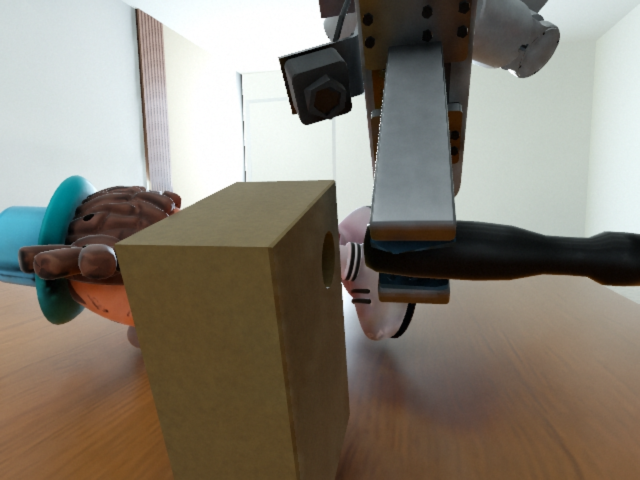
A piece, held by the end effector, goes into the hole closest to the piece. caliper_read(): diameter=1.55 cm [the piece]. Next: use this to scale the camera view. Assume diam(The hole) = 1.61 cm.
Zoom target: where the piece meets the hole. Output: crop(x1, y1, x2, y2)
crop(260, 10, 590, 340)
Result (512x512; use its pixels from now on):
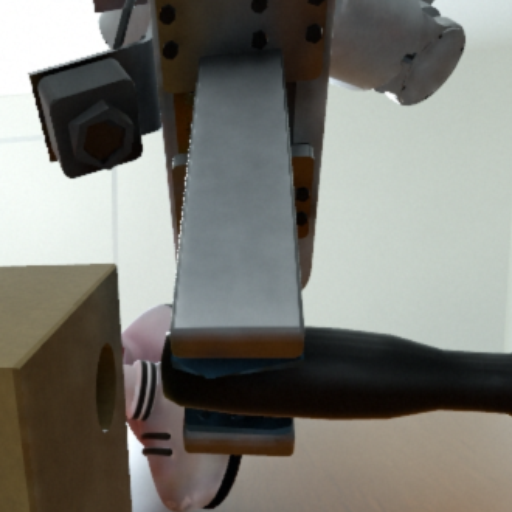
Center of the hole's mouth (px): (106, 387)
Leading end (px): (161, 363)
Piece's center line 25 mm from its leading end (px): (310, 372)
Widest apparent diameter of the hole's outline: 89 px
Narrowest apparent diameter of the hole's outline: 20 px
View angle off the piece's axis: 80.4 deg
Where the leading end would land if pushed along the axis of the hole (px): (104, 363)

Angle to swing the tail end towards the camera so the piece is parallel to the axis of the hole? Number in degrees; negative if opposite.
-1.3

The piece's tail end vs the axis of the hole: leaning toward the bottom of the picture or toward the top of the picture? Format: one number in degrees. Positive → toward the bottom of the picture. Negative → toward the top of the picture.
+2.3

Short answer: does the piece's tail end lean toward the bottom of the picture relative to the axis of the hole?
Yes
